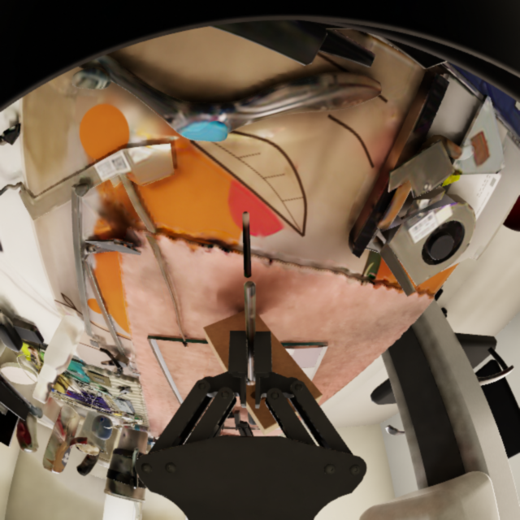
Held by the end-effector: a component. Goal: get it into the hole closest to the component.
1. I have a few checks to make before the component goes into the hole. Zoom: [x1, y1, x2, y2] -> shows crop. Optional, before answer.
[210, 340, 310, 440]
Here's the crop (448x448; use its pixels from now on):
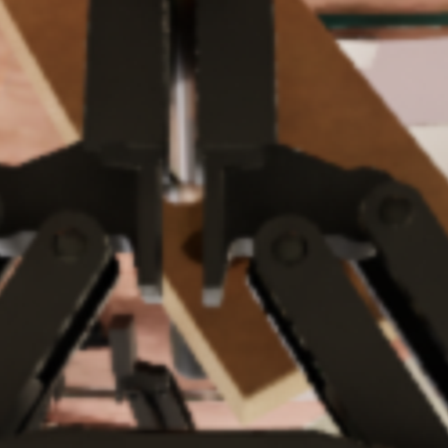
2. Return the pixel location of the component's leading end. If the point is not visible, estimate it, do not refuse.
x=183, y=177
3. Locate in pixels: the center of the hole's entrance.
x=219, y=231
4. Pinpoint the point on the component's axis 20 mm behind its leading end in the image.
x=180, y=101
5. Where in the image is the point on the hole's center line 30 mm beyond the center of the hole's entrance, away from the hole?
x=220, y=144
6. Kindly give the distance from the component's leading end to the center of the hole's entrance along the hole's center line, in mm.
27.5
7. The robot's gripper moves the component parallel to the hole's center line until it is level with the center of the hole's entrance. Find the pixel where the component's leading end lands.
x=187, y=254
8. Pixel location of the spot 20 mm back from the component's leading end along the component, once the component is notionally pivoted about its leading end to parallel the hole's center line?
x=180, y=105
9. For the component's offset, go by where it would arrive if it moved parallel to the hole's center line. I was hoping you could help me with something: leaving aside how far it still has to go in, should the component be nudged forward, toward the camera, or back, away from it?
back
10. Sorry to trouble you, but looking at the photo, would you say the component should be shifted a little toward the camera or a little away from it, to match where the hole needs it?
away
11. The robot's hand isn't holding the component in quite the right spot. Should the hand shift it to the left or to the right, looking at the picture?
It should shift it to the right.
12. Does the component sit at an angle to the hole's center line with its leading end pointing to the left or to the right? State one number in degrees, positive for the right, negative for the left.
0
